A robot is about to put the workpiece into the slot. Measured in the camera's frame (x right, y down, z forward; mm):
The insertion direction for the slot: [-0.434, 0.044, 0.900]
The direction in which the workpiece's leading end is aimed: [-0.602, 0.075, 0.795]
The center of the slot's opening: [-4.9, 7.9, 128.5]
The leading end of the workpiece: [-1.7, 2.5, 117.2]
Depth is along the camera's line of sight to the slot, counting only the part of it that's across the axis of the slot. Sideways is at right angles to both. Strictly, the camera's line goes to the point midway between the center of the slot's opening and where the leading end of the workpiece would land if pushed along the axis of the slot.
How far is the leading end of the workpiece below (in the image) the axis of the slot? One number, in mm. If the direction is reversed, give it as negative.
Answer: -4.8

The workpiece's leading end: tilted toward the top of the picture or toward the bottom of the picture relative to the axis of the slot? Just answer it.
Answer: Down

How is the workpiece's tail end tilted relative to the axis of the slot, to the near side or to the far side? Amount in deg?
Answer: Far side, 11°

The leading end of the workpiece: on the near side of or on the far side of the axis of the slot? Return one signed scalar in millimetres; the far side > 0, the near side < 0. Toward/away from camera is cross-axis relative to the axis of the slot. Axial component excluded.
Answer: -2.0
